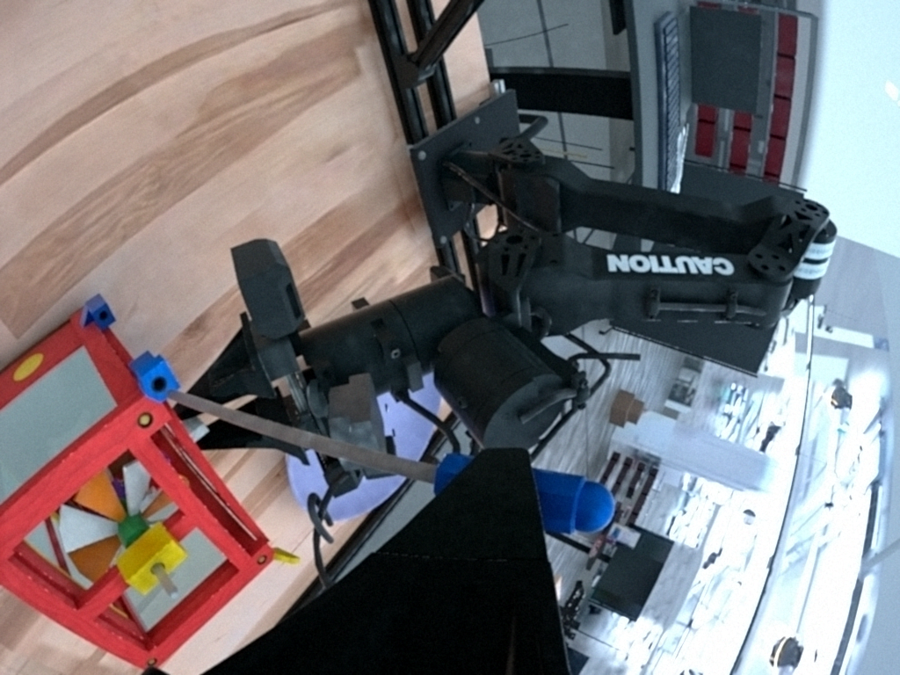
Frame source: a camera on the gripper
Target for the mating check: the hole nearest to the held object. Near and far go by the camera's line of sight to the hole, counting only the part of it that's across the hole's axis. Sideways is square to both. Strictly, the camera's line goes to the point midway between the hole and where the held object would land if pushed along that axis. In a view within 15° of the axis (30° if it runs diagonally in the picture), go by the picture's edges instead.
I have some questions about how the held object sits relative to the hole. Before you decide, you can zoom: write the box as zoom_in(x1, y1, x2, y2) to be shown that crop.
zoom_in(110, 350, 210, 450)
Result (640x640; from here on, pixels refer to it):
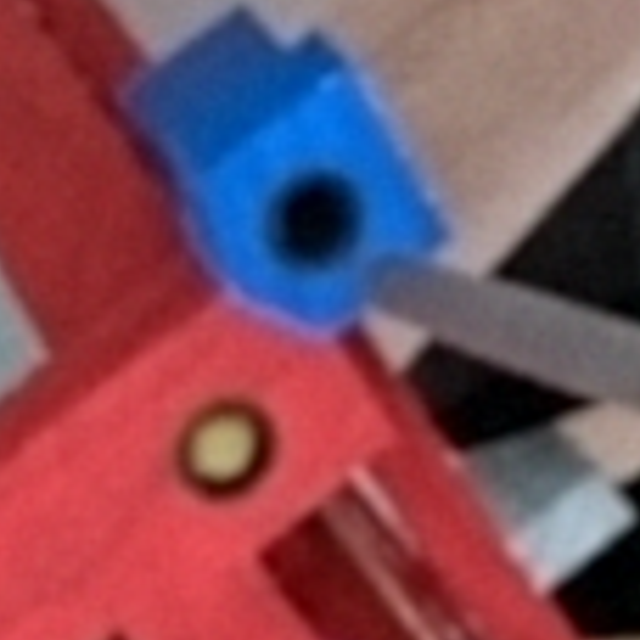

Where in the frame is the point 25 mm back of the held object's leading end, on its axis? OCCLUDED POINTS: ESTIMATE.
[553, 341]

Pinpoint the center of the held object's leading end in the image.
[371, 273]

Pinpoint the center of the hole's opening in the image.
[314, 222]

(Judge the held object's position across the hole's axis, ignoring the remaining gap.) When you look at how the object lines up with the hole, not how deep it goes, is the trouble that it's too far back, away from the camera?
Yes

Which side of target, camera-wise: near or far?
Far.

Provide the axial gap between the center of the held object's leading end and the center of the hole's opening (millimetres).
5 mm

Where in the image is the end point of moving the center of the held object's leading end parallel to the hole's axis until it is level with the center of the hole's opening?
[346, 245]

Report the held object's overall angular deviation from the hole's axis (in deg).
14°
